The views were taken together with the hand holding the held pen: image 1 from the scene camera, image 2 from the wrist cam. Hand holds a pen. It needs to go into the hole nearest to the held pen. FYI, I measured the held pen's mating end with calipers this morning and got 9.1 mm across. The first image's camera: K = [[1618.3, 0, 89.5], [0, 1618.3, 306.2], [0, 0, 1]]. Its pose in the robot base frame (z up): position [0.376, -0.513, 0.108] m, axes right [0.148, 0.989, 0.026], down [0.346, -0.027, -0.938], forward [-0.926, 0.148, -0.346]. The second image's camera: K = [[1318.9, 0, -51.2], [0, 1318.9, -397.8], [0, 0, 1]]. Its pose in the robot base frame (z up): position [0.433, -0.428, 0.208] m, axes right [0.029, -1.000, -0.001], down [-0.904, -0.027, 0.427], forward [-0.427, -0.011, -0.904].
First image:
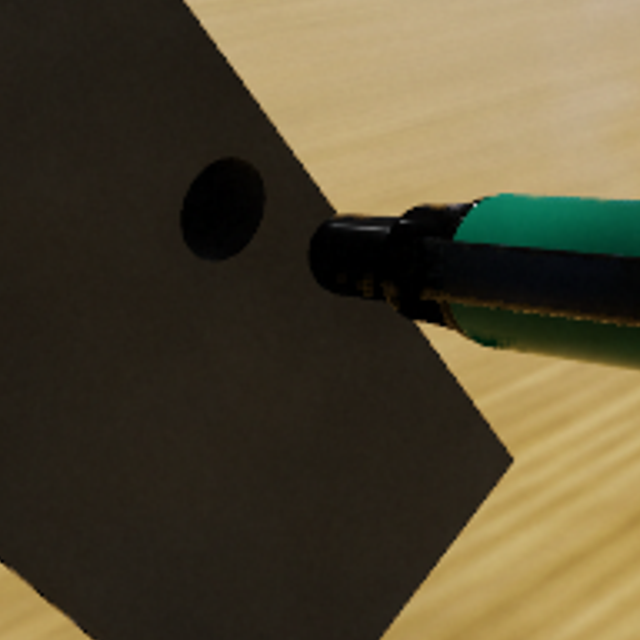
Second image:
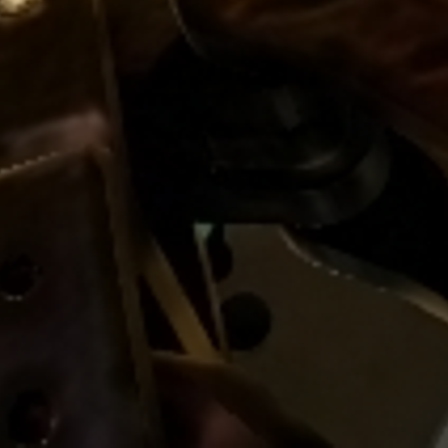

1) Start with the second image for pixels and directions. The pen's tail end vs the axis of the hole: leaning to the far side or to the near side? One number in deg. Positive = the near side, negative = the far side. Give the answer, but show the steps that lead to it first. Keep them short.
If it were straight, the pen would be seen about 39° from end-on
It's seen about 27° from end-on
Its tail end leans 39 - 27 = 12° to the near side, so its leading end points to the far side
Answer: +12
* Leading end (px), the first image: x=328, y=252
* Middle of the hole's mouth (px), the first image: x=223, y=209
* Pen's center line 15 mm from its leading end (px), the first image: x=465, y=267
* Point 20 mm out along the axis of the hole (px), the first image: x=381, y=273
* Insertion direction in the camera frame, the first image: [-0.57, -0.30, 0.77]
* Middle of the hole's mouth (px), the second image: x=242, y=321
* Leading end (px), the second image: x=215, y=265
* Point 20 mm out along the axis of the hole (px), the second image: x=200, y=241
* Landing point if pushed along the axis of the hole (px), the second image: x=245, y=321
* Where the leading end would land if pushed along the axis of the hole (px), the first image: x=220, y=209
